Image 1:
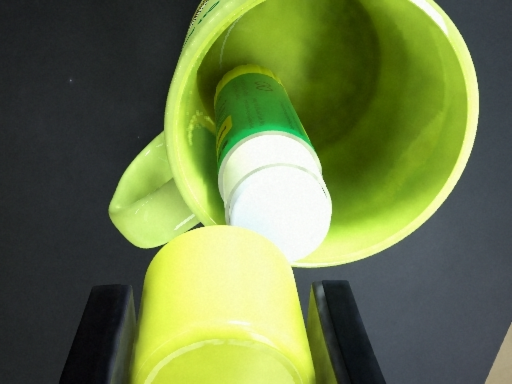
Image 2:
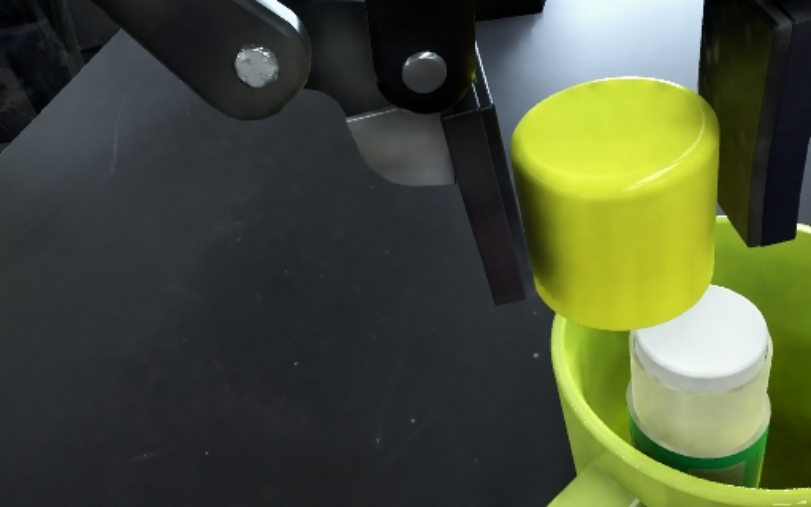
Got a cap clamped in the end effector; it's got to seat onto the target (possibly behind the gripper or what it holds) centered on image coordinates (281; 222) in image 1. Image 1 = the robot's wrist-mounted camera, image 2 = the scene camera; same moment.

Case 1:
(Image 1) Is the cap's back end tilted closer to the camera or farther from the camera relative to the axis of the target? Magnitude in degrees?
farther, 0.7°
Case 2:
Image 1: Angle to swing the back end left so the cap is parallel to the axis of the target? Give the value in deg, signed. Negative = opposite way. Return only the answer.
-0.2
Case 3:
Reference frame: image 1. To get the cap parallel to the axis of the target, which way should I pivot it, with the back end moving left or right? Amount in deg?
right, 0.2°
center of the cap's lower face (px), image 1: (219,290)
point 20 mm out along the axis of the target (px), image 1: (291,267)
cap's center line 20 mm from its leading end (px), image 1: (221,359)
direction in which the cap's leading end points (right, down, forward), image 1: [-0.07, -0.44, 0.90]
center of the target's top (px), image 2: (698,325)
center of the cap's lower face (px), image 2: (618,264)
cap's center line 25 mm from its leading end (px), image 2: (610,150)
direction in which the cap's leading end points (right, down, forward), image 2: [0.26, 0.71, 0.65]
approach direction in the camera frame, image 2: [0.26, 0.72, 0.64]
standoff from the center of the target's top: 24 mm
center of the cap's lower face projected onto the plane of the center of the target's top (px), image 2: (625,349)
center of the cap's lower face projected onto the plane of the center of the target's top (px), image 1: (218,232)
